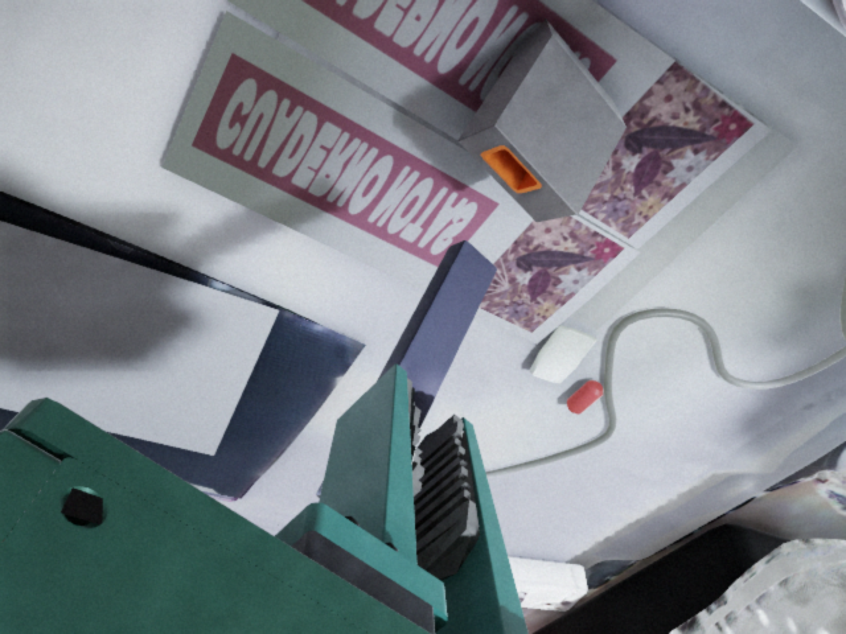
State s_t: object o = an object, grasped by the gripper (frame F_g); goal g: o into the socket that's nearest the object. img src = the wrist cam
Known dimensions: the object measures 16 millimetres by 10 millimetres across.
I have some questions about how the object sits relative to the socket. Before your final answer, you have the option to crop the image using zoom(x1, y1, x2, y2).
zoom(320, 110, 620, 410)
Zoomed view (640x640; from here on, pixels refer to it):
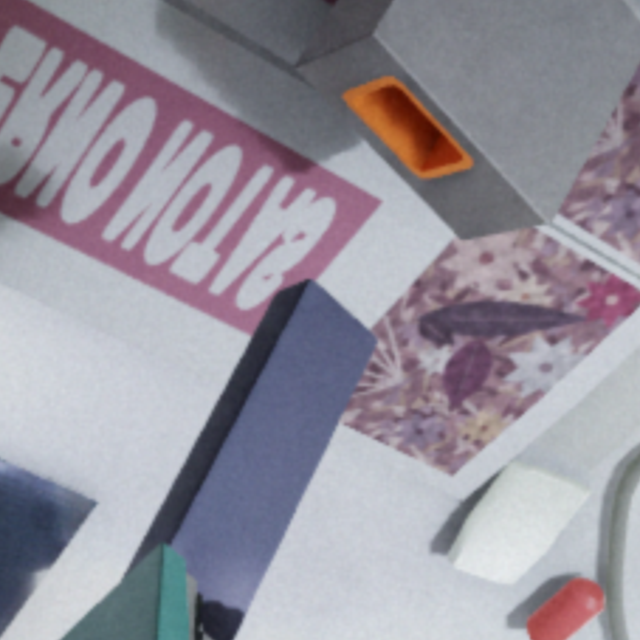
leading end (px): (327, 314)
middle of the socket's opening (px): (407, 129)
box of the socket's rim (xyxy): [349, 82, 467, 173]
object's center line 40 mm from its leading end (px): (220, 524)
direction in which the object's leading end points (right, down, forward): [0.42, -0.79, 0.44]
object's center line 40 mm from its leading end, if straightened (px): (199, 527)
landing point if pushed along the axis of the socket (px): (434, 137)

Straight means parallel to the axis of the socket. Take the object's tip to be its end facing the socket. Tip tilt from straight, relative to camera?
8° away from the camera.

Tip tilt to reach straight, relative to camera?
8° toward the camera.

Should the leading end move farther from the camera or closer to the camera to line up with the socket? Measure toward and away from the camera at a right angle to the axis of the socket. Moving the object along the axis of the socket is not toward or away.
farther

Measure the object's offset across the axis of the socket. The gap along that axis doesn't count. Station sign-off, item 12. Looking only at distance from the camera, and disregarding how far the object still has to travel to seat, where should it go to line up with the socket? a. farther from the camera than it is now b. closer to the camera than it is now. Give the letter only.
a

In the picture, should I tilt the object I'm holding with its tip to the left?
No

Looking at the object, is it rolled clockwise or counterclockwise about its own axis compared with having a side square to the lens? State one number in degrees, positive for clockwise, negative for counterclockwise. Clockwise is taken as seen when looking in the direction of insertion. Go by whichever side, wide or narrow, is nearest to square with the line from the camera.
+26
